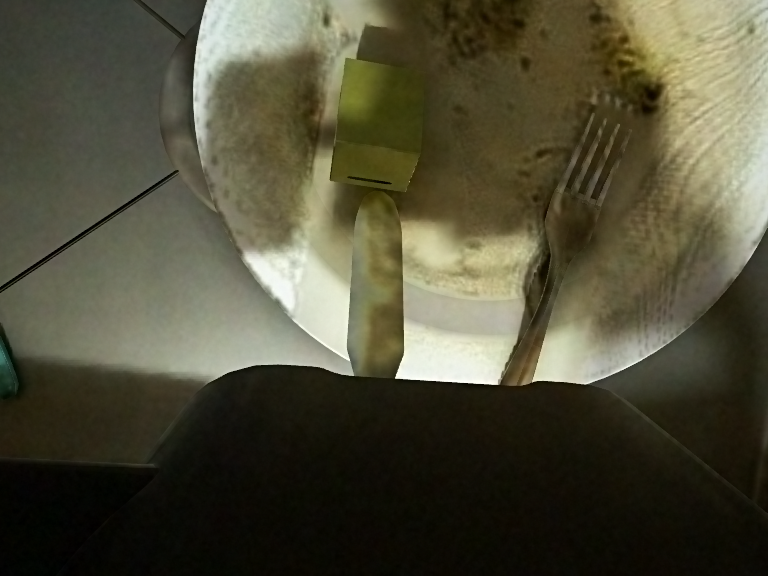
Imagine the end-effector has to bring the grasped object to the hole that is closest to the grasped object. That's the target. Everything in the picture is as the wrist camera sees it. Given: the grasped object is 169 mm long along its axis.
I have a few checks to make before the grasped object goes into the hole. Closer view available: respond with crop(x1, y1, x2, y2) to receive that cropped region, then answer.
crop(250, 100, 500, 350)
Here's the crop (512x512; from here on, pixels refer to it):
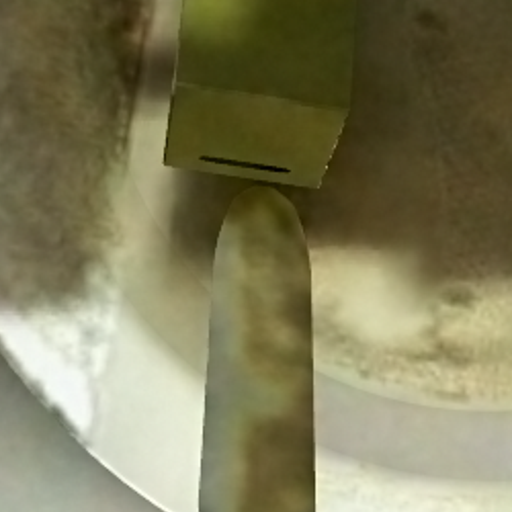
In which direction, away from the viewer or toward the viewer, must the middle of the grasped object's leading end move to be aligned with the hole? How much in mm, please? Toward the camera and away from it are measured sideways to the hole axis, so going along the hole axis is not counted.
away, 9.9 mm
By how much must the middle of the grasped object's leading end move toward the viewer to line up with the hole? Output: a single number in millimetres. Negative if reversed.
-9.9
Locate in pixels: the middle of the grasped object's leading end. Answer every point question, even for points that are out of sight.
(264, 187)
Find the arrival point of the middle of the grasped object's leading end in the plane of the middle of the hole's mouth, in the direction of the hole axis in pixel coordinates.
(268, 140)
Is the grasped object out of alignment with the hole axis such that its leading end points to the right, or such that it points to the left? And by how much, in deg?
left, 1°
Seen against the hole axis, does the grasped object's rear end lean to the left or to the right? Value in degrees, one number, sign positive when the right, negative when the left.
+1
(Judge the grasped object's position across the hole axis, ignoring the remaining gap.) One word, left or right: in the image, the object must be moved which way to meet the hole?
left
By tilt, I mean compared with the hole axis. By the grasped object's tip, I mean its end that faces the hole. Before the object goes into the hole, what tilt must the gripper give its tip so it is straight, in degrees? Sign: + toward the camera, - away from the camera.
+21°
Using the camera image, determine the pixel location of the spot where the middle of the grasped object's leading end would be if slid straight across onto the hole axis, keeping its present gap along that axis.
(240, 210)
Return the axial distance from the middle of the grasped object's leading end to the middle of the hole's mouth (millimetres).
10.8 mm
